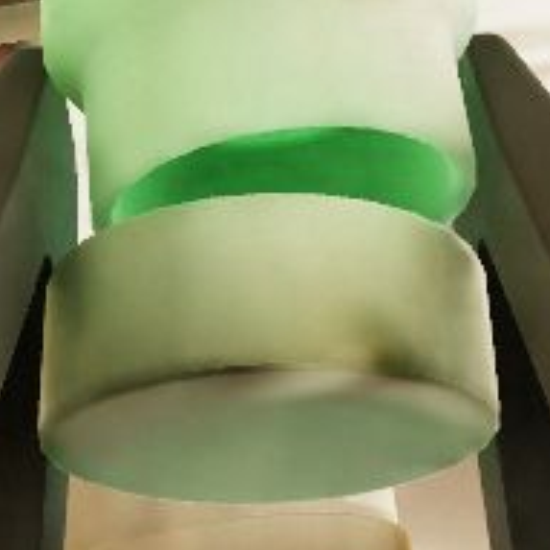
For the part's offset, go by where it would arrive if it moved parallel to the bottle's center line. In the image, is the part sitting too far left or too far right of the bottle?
Left
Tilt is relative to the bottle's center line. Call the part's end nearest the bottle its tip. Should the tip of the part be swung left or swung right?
It should be swung left.
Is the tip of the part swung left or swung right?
It's swung right.
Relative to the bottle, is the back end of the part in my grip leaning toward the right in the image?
No
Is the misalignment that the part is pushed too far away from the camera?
Yes
